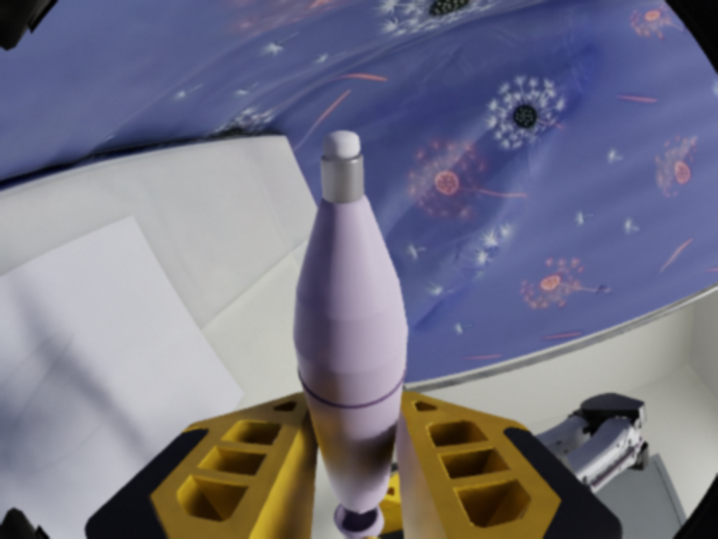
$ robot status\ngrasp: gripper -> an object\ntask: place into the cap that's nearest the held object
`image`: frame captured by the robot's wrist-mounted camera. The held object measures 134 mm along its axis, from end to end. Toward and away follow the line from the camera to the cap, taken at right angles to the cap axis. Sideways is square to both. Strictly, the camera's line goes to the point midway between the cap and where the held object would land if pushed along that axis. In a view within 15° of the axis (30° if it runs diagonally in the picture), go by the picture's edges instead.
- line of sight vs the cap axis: 26 degrees
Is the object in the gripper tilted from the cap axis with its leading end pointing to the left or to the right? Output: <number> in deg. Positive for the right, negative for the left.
-5
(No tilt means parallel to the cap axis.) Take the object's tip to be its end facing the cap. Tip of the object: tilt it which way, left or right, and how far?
5° to the right
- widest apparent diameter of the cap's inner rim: 41 px
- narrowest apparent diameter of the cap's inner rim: 34 px
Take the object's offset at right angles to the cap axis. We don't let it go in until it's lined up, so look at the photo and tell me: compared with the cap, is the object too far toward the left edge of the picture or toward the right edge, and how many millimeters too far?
Toward the right edge, 4.8 mm
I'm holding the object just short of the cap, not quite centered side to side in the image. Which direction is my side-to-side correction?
Leftward.
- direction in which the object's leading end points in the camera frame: [0.02, 0.83, 0.56]
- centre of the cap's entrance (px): (356, 514)
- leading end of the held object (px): (360, 495)
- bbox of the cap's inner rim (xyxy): [336, 497, 377, 532]
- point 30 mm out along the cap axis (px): (342, 484)
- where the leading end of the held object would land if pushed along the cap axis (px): (366, 510)
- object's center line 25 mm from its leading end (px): (358, 475)
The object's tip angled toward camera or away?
away
